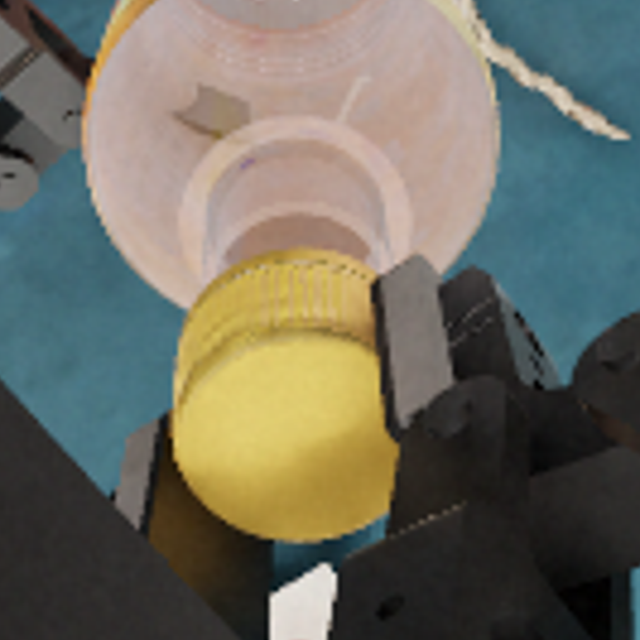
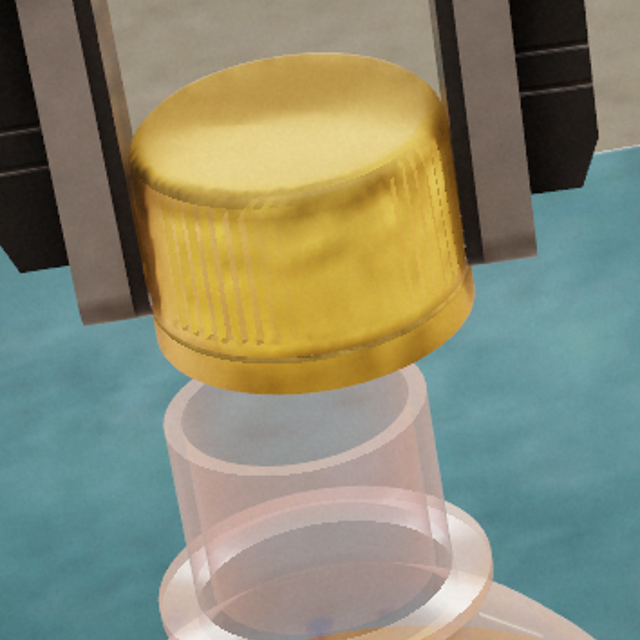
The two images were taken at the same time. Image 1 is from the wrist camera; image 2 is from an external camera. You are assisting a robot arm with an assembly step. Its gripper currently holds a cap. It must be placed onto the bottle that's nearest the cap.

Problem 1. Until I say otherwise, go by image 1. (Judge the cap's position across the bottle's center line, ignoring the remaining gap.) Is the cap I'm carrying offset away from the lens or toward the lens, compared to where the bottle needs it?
It's offset away from the lens.
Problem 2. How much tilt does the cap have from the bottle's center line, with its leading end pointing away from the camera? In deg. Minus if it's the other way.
1
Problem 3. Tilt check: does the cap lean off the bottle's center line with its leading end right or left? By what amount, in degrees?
0°
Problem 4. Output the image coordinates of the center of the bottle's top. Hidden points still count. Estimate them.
[298, 291]
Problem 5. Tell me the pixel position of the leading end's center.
[299, 357]
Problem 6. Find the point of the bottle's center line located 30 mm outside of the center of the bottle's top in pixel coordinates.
[301, 414]
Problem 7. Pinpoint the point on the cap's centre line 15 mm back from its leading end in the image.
[300, 418]
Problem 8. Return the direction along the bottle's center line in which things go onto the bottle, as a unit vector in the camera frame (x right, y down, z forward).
[0.02, -0.43, 0.90]
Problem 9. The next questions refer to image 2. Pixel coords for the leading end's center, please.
[315, 309]
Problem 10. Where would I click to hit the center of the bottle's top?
[294, 404]
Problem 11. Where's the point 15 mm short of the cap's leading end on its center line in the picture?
[292, 171]
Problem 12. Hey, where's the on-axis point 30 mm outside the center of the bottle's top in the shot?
[248, 123]
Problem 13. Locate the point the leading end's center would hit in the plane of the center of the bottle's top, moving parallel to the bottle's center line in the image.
[325, 375]
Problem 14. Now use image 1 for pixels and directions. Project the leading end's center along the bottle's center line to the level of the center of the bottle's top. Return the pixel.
[298, 329]
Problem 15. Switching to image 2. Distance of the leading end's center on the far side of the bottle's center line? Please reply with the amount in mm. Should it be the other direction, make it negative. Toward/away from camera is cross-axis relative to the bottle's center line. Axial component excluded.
4.6
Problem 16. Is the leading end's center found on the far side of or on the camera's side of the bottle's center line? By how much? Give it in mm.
Far side, 4.6 mm
